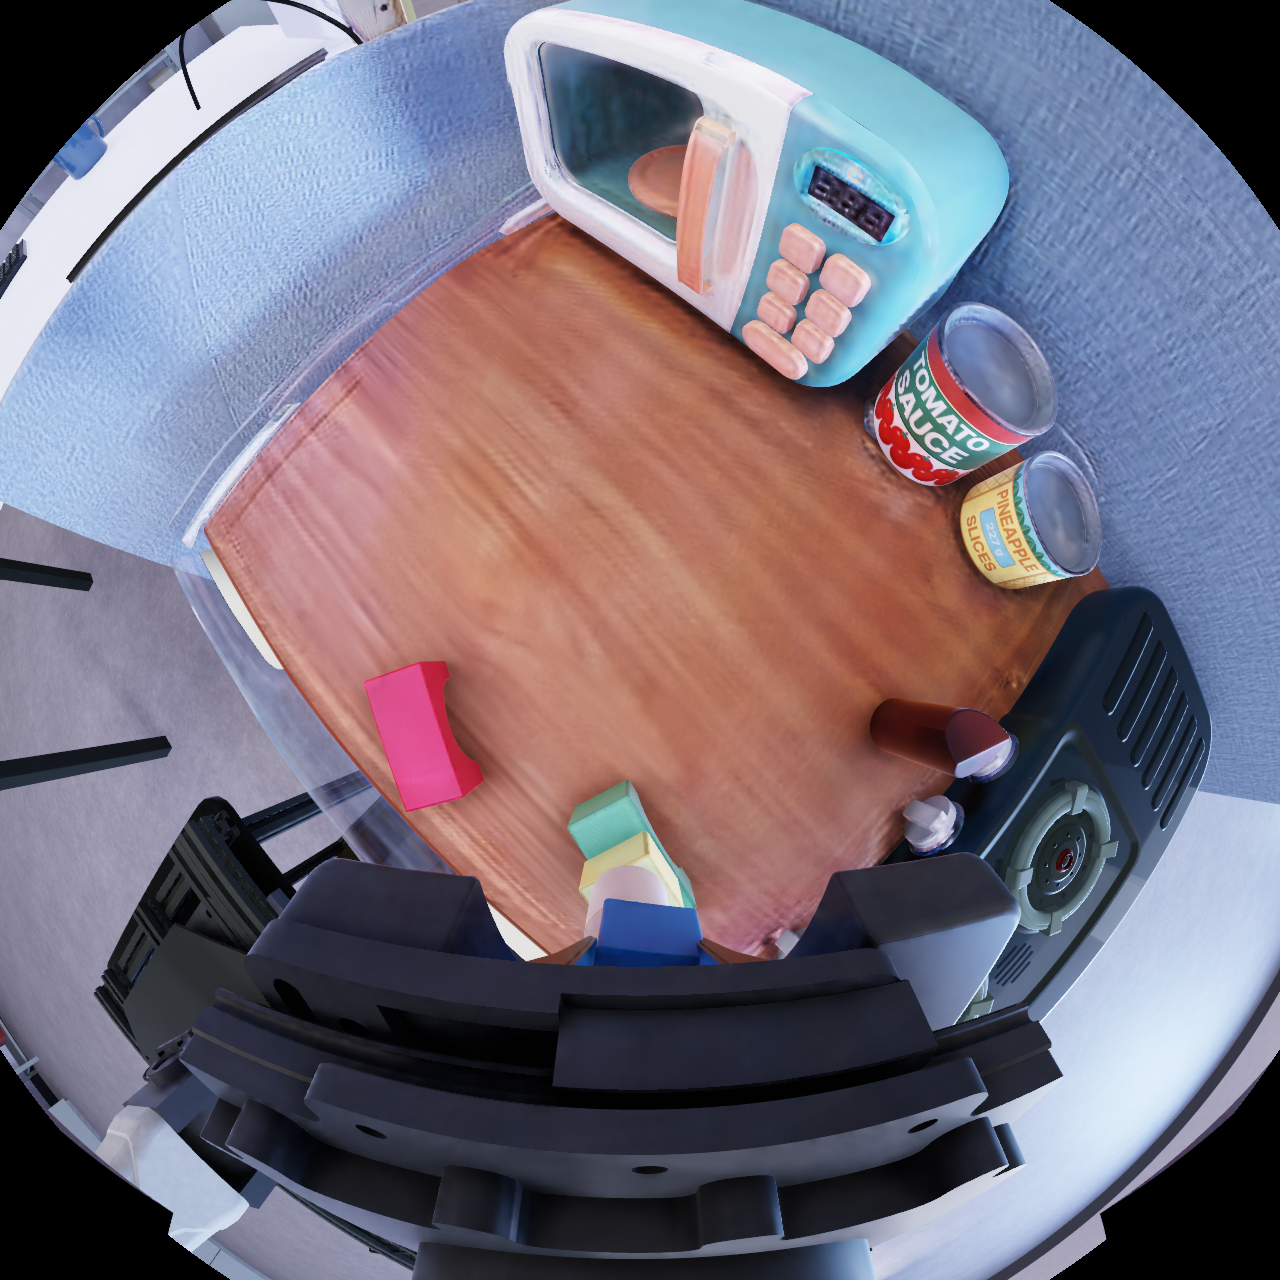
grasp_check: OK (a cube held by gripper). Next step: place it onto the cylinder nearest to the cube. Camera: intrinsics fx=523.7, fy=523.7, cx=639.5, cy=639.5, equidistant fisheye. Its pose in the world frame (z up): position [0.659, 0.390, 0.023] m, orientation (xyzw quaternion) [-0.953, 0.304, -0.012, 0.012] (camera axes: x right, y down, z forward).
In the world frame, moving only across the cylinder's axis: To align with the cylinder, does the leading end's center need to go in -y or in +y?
+y

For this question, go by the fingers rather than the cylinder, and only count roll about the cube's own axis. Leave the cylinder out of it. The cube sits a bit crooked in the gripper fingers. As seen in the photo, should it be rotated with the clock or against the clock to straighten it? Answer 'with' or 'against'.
against

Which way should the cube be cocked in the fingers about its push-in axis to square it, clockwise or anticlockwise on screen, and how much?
anticlockwise, 9°

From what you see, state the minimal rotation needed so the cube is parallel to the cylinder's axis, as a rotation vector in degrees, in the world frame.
[0, 1, 0]

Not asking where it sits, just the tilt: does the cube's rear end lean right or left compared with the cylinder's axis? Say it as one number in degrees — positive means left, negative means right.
+1

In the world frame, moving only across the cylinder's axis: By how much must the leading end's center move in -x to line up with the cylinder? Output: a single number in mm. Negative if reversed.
+4.4

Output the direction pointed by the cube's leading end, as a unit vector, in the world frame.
[0.01, 0.00, -1.00]

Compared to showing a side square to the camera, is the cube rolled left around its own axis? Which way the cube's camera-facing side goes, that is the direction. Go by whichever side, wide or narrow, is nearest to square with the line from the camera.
no

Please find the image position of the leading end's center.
(644, 941)

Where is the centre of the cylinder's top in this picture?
(628, 937)

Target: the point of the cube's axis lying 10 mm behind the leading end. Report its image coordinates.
(644, 957)

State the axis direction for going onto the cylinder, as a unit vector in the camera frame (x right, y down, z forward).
[-0.02, 0.03, 1.00]

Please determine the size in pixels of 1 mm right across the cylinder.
3.1

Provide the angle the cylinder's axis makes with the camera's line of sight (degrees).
31°

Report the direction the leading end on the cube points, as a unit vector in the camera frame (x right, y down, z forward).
[-0.01, 0.02, 1.00]

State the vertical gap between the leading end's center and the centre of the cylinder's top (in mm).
3.0 mm

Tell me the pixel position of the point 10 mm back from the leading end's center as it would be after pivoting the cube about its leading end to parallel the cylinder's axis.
(644, 957)

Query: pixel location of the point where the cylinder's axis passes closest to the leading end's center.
(628, 942)

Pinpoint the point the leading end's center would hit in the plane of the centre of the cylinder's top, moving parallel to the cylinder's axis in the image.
(643, 936)

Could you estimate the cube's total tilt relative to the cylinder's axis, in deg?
1°
